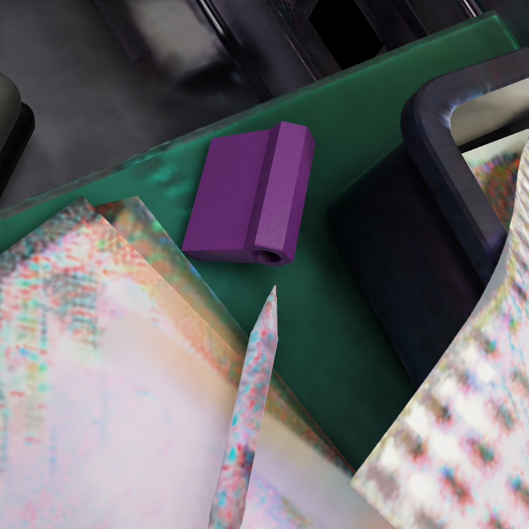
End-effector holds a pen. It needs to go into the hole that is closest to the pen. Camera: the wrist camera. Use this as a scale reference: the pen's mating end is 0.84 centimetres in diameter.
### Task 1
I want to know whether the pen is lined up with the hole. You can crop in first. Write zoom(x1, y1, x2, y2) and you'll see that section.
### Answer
zoom(210, 210, 370, 370)
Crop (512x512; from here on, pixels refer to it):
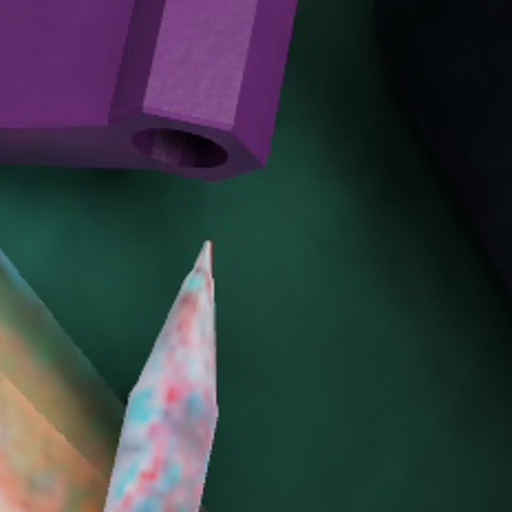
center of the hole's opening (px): (180, 148)
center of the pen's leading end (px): (207, 242)
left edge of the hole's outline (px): (131, 138)
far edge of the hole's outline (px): (177, 165)
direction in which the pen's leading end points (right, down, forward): [0.20, -0.92, 0.33]
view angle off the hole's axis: 69°
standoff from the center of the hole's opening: 0.8 cm
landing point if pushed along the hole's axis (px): (222, 167)
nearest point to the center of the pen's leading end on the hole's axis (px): (164, 224)
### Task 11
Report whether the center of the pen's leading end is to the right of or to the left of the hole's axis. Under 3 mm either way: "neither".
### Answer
right
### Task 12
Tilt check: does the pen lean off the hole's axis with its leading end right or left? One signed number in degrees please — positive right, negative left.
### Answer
0
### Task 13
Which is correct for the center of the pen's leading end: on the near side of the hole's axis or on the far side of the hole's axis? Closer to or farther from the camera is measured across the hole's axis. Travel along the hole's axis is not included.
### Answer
far side
